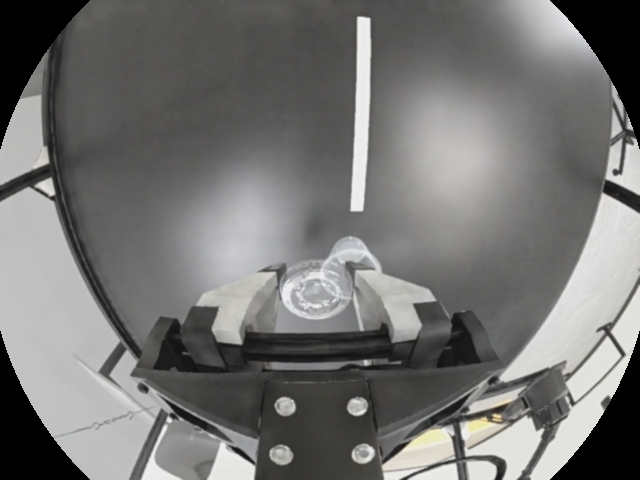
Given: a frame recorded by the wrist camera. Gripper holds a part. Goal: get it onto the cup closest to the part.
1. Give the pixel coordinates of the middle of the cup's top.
(350, 276)

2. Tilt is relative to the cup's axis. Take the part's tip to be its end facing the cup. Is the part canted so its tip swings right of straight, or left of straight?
Left

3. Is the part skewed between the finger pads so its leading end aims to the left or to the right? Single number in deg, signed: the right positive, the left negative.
0

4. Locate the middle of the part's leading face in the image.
(316, 289)

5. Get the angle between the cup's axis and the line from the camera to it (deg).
37 degrees

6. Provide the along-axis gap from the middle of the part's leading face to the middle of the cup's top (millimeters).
15 mm

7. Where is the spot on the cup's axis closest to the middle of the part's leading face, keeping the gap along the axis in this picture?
(351, 290)

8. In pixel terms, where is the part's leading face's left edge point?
(279, 289)

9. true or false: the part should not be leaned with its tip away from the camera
false

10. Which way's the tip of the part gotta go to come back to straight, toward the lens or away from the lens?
Away

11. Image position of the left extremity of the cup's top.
(319, 275)

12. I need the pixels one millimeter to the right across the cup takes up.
1.4

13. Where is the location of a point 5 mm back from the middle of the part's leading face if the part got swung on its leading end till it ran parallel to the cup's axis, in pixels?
(315, 294)

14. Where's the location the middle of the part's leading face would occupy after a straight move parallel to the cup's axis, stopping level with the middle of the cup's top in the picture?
(318, 275)

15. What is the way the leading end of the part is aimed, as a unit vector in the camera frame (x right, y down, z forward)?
[-0.02, -0.51, 0.86]

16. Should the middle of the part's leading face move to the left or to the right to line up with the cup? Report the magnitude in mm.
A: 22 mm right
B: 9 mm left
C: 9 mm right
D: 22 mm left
A

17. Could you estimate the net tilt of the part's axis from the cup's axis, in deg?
7 degrees
